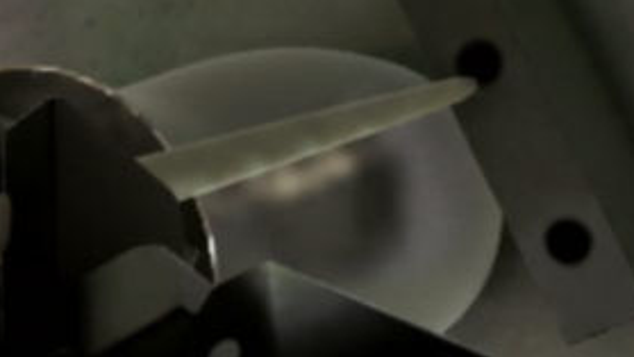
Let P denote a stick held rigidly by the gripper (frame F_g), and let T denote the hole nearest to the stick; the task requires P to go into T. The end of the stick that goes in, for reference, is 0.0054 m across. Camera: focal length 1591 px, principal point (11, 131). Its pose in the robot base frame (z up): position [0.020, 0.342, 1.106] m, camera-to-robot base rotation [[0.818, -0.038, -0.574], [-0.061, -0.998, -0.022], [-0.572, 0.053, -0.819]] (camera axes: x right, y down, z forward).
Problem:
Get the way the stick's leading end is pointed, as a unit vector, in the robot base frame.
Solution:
[-0.12, 0.04, -0.99]
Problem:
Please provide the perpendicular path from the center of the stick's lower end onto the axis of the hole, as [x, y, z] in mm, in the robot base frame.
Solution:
[1.0, 4.7, 0.0]
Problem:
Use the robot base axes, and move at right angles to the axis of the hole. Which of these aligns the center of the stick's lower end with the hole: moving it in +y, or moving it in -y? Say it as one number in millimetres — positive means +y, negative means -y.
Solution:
4.7
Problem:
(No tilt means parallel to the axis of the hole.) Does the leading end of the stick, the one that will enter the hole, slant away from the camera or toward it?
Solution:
away
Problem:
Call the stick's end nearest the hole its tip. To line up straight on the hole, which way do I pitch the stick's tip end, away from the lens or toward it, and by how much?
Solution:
Toward the lens, 7°
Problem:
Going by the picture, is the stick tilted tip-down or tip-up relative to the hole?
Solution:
tip-up
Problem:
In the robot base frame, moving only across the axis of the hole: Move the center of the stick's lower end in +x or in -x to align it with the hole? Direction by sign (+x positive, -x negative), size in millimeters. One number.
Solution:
1.0
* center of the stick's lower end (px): (472, 84)
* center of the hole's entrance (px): (479, 63)
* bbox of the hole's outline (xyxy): [457, 41, 500, 84]
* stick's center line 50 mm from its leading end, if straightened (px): (387, 91)
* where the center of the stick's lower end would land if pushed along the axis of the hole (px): (475, 84)
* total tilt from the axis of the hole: 7 deg
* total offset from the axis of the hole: 4.8 mm
